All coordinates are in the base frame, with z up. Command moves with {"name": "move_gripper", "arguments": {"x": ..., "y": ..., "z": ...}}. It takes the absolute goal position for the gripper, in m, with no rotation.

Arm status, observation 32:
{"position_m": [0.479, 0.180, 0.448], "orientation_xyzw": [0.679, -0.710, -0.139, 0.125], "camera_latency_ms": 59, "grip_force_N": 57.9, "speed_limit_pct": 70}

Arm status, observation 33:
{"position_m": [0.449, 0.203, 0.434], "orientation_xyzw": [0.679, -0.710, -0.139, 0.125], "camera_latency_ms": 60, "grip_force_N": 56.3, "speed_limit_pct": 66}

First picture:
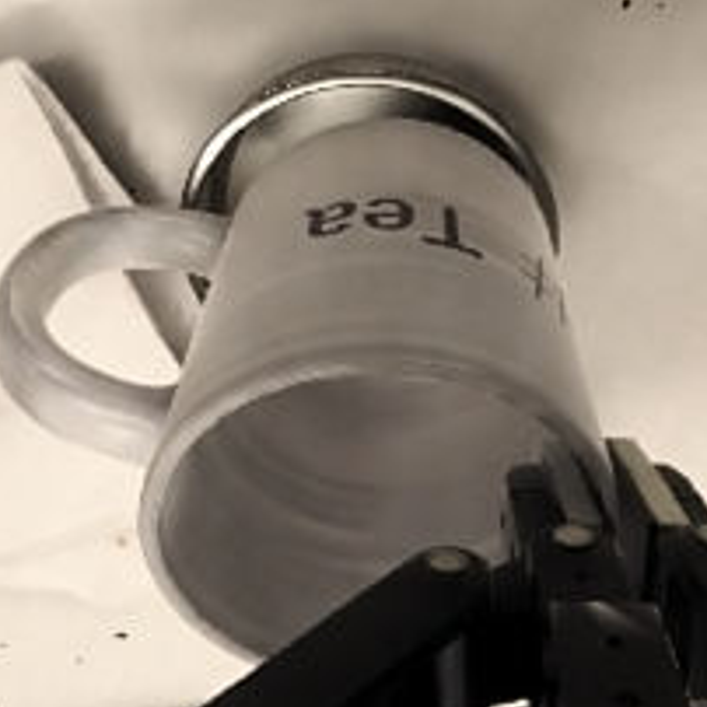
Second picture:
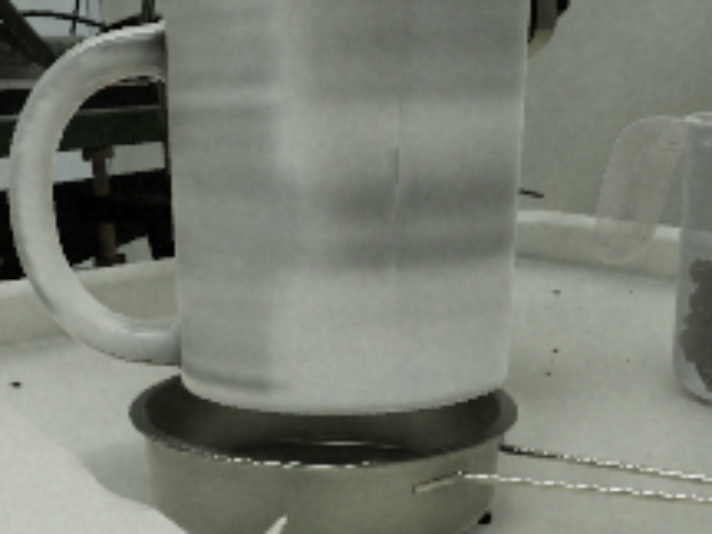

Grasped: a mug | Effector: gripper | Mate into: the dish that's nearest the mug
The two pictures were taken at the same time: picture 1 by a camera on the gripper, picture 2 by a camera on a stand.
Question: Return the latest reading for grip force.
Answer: 56.3 N

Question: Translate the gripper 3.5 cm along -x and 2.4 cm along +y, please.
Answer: {"name": "move_gripper", "arguments": {"x": 0.414, "y": 0.227, "z": 0.434}}
